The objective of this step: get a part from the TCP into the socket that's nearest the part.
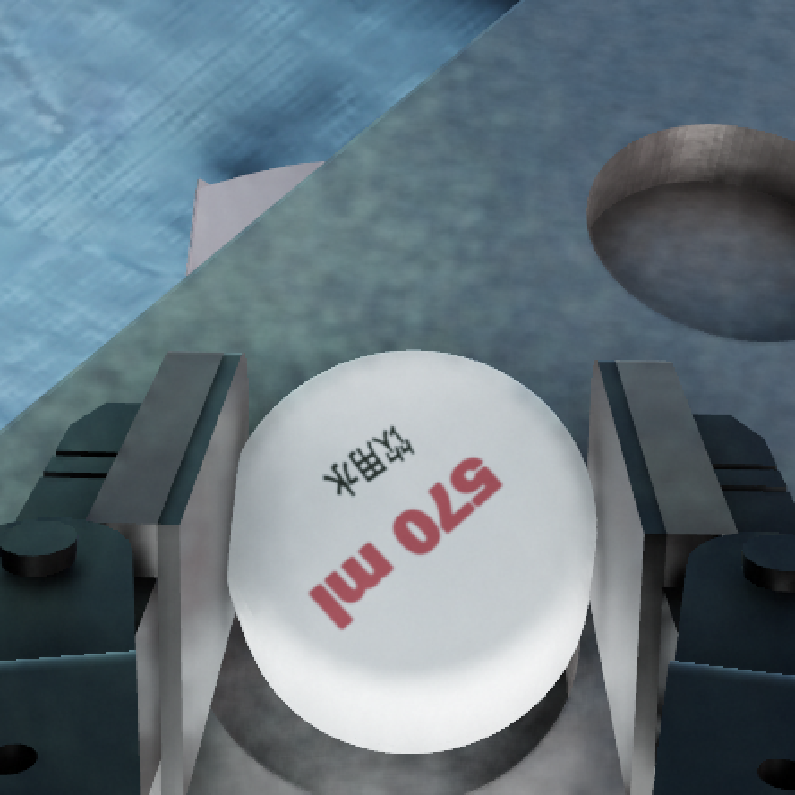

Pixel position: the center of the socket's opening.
(387, 623)
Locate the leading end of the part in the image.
(414, 582)
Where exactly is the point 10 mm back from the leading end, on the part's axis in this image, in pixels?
(409, 542)
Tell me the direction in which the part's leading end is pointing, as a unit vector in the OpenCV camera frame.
[0.03, 0.58, 0.81]
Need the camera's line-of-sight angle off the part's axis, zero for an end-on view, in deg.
20
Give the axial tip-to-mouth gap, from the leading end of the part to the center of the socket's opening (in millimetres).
6
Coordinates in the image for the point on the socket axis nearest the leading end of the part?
(390, 589)
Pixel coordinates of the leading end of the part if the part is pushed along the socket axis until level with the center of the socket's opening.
(411, 616)
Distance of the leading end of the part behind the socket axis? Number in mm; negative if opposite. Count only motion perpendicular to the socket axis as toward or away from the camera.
1
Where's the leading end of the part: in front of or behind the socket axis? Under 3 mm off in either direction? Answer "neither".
neither
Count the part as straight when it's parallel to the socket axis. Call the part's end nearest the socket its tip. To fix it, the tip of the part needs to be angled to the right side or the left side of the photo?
It needs to be angled to the left side.
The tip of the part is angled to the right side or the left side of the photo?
It is angled to the right side.
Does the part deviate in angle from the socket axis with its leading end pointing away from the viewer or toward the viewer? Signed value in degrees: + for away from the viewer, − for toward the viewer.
13
